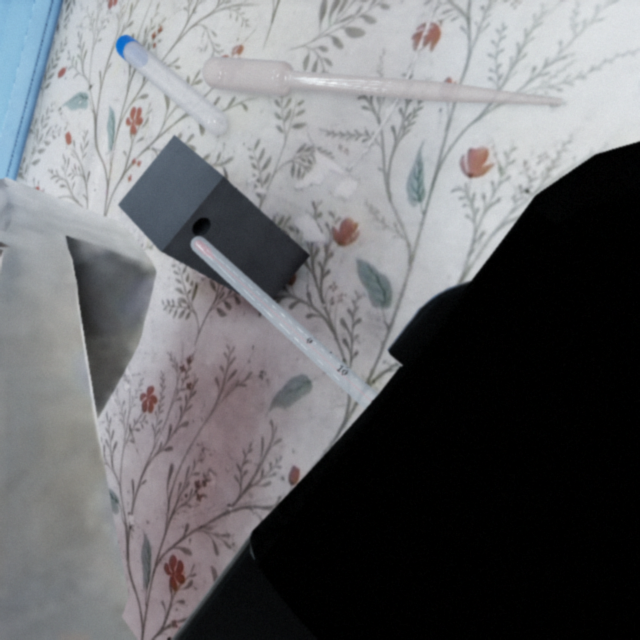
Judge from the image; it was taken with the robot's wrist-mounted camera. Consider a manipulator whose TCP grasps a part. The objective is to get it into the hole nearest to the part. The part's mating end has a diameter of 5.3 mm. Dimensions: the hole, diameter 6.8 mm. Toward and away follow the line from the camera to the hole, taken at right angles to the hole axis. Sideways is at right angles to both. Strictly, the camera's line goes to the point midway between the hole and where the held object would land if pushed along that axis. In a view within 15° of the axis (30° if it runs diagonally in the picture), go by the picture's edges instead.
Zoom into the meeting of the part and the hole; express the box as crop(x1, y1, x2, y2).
crop(160, 200, 270, 310)
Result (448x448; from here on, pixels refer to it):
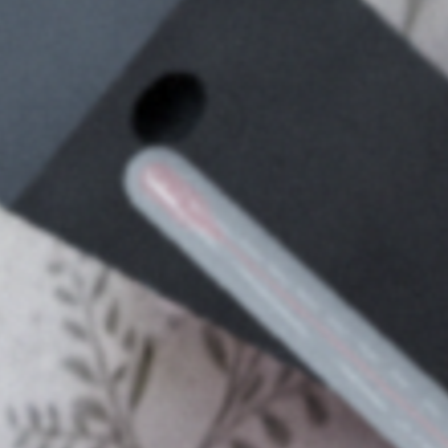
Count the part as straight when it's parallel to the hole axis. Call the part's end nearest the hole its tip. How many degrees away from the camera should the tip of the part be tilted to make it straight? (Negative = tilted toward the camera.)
4°
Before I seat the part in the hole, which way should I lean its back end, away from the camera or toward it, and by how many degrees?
Toward the camera, by 4 degrees.
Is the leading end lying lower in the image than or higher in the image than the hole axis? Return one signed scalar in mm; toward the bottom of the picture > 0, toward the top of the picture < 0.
+5
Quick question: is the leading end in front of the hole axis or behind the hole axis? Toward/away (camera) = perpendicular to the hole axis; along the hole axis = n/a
in front
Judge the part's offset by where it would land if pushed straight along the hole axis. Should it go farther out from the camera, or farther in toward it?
Farther out from the camera, 2 mm.
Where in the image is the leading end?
[139, 163]
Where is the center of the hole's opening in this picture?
[169, 109]
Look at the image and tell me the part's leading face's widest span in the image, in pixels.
60 px
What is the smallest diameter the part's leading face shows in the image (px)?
40 px
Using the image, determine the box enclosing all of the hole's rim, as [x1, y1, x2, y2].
[131, 71, 206, 146]
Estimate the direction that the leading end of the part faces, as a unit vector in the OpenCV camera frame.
[-0.70, -0.60, 0.39]
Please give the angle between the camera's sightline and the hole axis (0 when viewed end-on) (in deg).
46°
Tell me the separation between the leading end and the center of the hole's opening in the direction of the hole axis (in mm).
3 mm
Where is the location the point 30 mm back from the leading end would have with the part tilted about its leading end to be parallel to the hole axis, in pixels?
[362, 386]
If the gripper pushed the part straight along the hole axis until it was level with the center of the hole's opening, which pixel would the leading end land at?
[116, 140]
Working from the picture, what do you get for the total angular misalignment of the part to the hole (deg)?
4°
